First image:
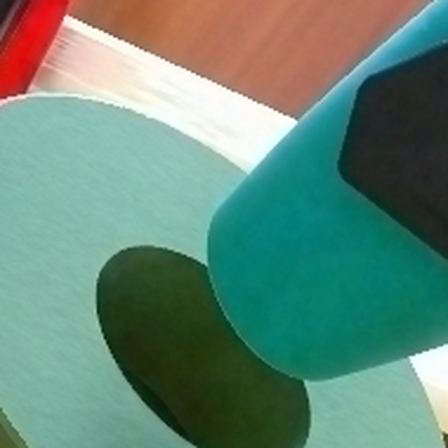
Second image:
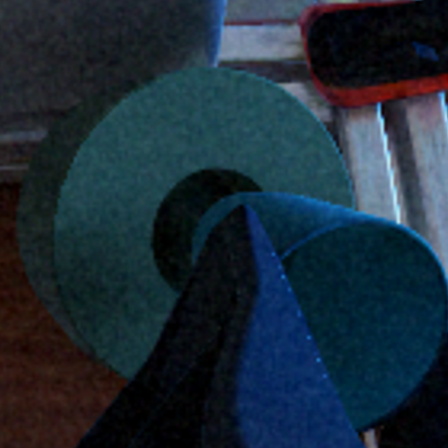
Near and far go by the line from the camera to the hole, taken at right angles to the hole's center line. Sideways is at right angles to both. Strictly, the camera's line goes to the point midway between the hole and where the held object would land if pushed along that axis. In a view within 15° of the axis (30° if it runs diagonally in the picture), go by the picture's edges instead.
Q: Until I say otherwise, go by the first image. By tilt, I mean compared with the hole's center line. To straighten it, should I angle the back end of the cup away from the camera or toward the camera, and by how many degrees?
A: Away from the camera, 6.4 degrees

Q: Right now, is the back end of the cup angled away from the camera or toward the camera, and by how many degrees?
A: Toward the camera, 6.4 degrees

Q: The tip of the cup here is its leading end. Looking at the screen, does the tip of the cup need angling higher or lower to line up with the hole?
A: Lower
